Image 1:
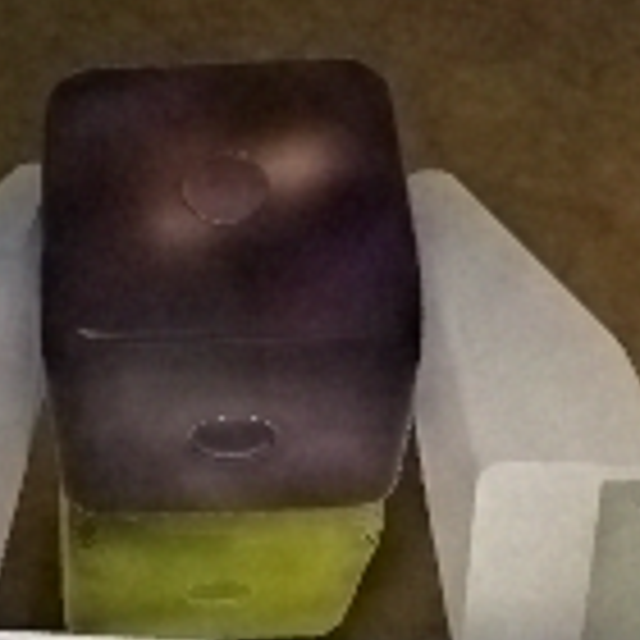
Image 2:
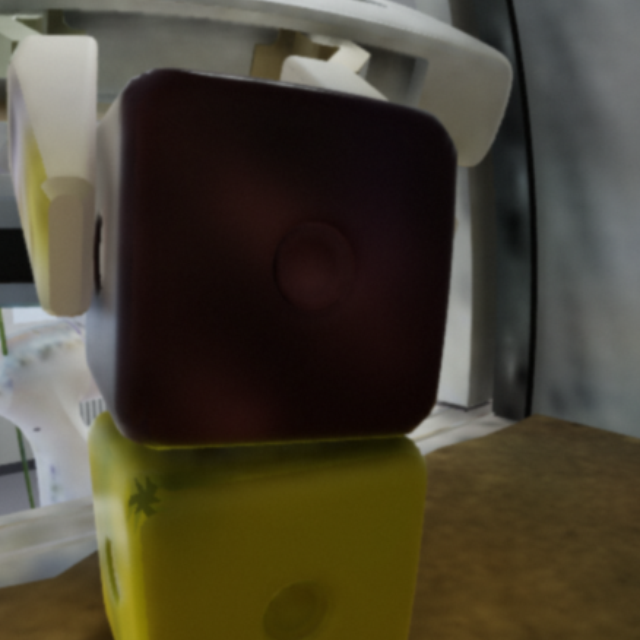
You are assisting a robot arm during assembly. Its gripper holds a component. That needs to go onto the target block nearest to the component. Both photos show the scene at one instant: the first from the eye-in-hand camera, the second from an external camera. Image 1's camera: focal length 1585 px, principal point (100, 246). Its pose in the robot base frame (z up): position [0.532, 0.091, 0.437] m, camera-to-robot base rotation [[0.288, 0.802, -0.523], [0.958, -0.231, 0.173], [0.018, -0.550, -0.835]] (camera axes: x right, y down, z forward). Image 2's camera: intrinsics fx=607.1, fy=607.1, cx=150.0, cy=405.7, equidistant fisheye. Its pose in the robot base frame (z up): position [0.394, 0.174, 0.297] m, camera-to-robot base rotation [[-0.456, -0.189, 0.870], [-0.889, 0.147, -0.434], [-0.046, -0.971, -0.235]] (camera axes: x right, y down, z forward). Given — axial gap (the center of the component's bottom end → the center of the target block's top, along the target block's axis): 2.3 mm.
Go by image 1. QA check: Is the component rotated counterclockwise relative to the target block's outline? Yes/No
No

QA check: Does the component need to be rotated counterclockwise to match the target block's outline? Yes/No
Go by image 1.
Yes

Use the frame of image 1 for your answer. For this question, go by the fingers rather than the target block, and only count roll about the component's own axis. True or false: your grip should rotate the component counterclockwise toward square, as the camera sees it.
False

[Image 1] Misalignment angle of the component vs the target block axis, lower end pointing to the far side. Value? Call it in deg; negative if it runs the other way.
-2

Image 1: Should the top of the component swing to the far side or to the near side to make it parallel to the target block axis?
Near side

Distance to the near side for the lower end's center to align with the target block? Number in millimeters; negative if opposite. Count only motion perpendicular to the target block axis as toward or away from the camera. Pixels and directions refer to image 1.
0.1

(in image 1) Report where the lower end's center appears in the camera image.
(219, 381)

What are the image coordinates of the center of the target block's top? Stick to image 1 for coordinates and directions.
(215, 391)

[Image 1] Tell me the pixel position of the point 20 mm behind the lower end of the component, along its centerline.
(222, 280)

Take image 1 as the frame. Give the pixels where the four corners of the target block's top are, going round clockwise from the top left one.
(64, 271), (341, 263), (381, 523), (74, 534)

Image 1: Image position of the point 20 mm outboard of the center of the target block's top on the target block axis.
(230, 300)

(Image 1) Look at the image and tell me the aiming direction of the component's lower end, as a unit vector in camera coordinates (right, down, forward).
[0.05, 0.59, 0.80]

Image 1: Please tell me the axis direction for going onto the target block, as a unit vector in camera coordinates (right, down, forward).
[-0.02, 0.55, 0.83]

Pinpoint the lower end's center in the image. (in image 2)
(240, 403)

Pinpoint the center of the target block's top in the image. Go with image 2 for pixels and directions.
(242, 420)

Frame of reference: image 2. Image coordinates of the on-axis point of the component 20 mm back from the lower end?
(249, 240)

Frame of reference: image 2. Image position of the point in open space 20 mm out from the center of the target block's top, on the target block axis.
(239, 259)

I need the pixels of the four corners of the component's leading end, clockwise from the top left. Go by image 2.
(86, 374), (305, 371), (435, 441), (124, 459)

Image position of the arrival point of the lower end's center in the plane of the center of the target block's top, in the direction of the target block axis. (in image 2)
(240, 421)

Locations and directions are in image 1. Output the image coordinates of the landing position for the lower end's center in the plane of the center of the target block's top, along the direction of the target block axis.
(218, 391)

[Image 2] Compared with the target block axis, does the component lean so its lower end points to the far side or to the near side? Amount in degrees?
Far side, 2°

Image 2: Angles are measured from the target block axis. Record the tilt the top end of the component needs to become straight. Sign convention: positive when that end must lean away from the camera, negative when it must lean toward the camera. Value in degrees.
2°
